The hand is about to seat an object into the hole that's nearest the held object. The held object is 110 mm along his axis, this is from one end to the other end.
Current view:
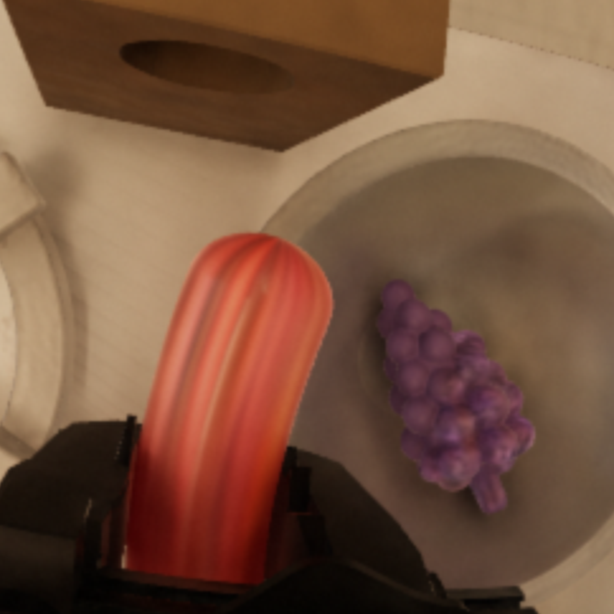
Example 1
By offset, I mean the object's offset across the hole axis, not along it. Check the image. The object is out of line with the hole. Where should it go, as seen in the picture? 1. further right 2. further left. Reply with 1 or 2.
2
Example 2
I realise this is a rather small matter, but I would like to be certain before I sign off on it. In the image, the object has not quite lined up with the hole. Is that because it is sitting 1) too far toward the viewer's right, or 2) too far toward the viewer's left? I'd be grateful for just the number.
1
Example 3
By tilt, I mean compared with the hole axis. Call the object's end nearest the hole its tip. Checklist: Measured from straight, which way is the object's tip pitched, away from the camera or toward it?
The tip is pitched 5° toward the camera.
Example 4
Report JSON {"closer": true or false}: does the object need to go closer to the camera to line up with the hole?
{"closer": true}
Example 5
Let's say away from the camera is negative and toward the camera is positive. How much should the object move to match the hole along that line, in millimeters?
+4 mm
